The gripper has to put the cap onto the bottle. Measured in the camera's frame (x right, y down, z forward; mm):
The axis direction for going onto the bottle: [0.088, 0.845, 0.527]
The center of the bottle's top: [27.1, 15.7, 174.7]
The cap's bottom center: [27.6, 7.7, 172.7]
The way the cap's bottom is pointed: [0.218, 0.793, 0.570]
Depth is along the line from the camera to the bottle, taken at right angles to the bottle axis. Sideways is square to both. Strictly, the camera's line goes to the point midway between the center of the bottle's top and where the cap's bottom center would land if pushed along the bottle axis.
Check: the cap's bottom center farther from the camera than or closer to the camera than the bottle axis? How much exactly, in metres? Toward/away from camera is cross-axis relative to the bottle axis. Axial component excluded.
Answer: Farther, 0.003 m
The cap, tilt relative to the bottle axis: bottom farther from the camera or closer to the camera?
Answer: Farther
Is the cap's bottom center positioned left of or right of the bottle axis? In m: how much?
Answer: Right, 0.001 m
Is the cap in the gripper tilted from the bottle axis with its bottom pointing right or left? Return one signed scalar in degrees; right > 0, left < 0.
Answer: 7
